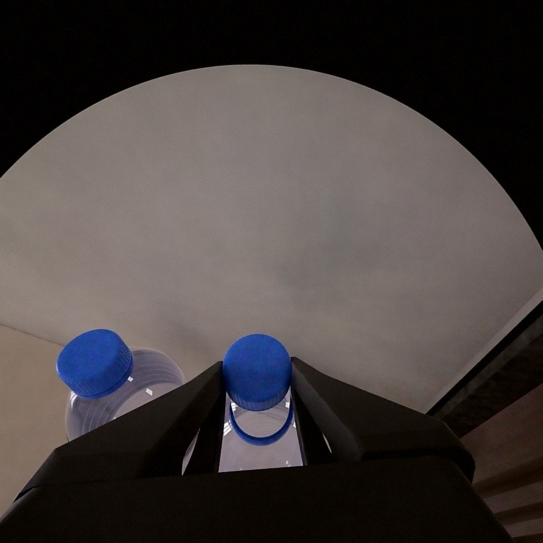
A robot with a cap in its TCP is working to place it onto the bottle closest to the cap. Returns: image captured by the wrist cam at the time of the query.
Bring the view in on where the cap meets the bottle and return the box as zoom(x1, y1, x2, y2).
zoom(130, 300, 310, 480)
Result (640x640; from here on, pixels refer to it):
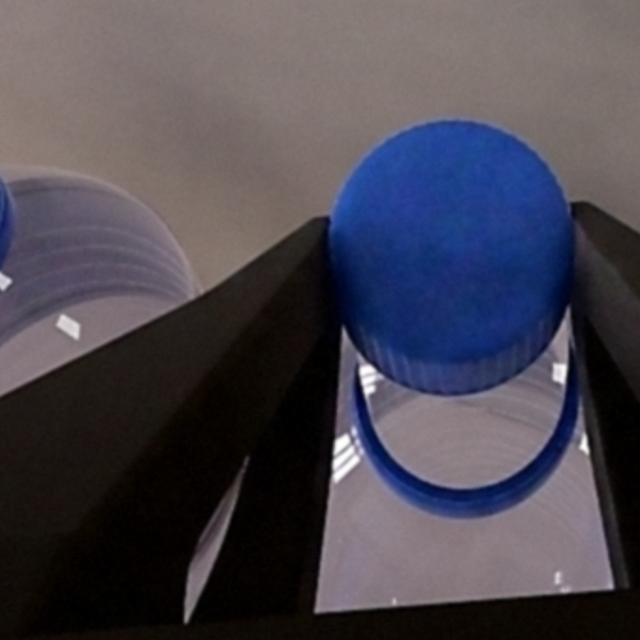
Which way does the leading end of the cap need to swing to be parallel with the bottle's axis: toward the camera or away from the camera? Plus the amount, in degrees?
toward, 7°
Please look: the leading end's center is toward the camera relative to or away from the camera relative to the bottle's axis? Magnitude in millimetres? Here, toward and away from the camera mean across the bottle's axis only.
away, 8 mm
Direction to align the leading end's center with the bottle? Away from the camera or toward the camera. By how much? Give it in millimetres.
toward, 8 mm
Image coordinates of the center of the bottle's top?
(463, 342)
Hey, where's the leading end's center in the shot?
(453, 267)
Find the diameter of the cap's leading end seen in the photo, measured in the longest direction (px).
244 px
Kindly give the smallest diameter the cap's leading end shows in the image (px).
235 px
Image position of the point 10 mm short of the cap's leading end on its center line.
(451, 238)
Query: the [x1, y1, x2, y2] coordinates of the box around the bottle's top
[357, 243, 568, 457]
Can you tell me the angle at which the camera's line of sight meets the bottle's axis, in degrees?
22°
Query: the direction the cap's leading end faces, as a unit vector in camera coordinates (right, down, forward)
[-0.01, 0.63, 0.77]
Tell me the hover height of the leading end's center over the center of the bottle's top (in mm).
4 mm
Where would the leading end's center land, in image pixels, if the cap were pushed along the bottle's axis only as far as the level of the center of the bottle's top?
(454, 283)
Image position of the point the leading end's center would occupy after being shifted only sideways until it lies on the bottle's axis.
(462, 328)
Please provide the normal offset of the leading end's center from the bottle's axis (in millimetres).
8 mm
